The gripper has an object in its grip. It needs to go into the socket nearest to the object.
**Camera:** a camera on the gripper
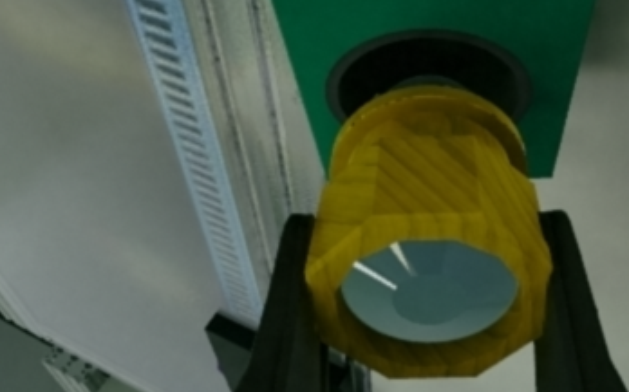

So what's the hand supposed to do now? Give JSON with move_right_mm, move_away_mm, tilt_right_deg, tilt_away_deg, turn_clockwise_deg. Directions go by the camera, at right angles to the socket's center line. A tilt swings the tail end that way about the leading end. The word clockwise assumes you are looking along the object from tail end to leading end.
{"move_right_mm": 0.1, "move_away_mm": 0.0, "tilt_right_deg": 0, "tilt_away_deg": 21, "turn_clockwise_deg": 0}
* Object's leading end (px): (428, 116)
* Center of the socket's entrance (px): (428, 98)
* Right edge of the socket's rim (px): (519, 99)
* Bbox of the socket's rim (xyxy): [337, 37, 520, 147]
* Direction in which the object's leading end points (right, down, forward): [-0.01, -0.51, 0.86]
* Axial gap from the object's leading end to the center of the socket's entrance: 6 mm
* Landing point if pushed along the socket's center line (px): (428, 98)
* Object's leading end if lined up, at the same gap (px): (428, 116)
